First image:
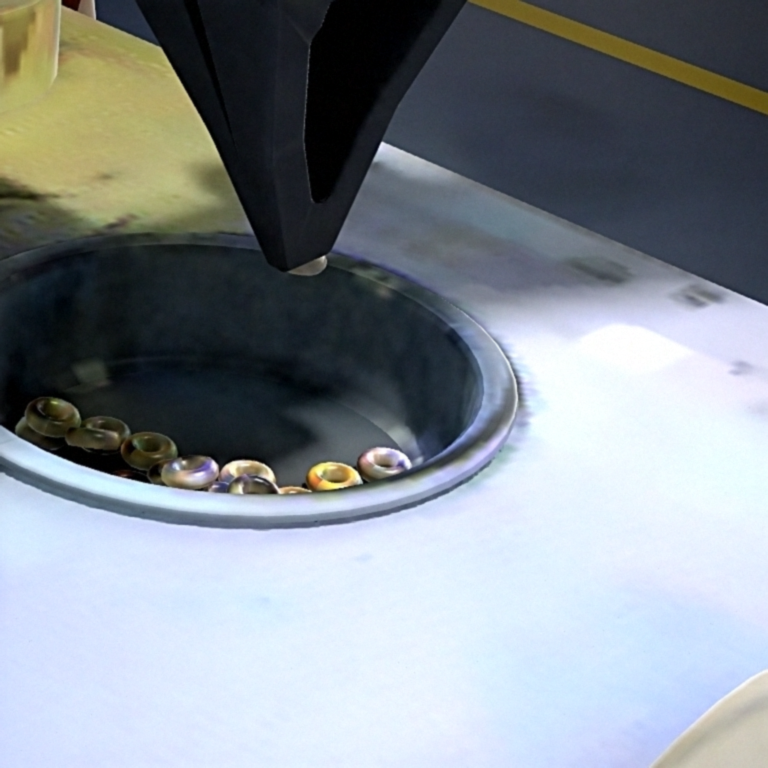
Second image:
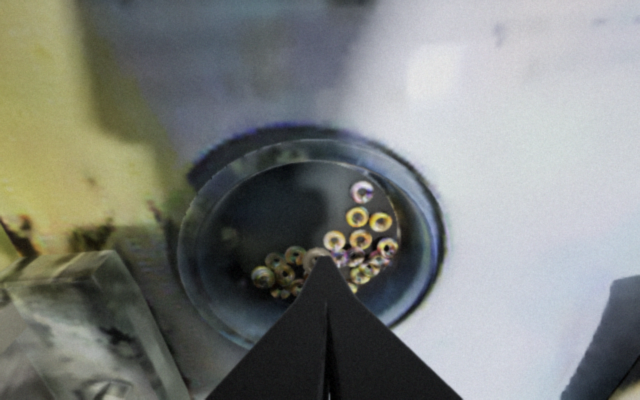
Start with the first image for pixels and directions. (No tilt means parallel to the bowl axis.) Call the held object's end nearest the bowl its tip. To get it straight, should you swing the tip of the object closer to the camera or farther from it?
farther
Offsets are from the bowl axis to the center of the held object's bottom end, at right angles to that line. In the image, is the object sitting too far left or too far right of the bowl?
Right
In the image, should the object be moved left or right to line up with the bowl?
Left
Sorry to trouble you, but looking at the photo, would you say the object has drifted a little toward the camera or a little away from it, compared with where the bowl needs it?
away
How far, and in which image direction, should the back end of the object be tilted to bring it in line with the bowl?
5° to the left
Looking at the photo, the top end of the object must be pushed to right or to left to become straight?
left
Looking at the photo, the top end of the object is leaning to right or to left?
right
